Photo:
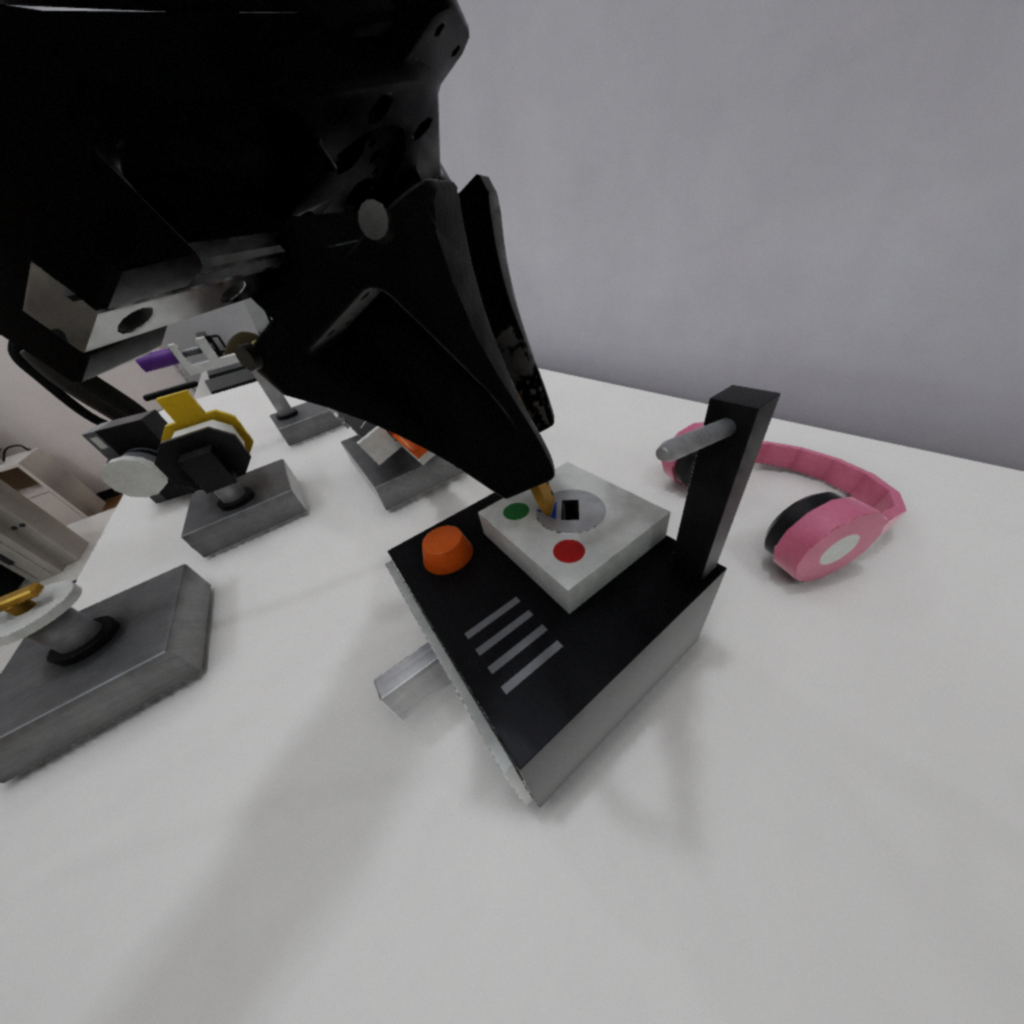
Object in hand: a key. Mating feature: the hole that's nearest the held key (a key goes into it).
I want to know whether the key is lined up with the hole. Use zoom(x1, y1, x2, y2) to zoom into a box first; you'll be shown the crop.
zoom(510, 450, 610, 550)
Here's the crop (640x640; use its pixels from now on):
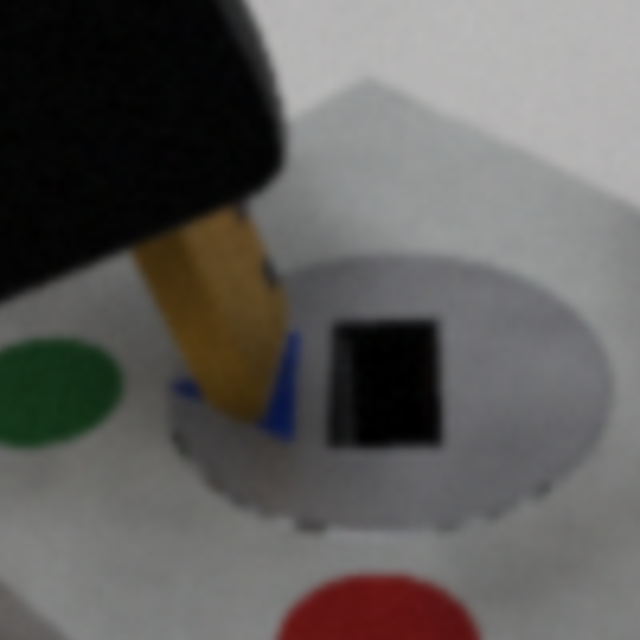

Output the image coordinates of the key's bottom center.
(263,382)

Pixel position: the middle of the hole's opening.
(384,381)

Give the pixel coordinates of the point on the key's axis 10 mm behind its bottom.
(210,273)

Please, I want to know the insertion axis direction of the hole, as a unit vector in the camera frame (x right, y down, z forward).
[0.15, 0.76, 0.63]

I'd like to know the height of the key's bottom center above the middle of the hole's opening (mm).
1

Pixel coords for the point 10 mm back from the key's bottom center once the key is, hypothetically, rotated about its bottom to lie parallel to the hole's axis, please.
(251,264)

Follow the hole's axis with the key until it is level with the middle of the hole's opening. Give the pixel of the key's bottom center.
(264,394)

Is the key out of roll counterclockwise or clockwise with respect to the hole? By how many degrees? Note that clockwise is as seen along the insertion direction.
9° clockwise

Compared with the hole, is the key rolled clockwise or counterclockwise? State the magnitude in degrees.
9° clockwise
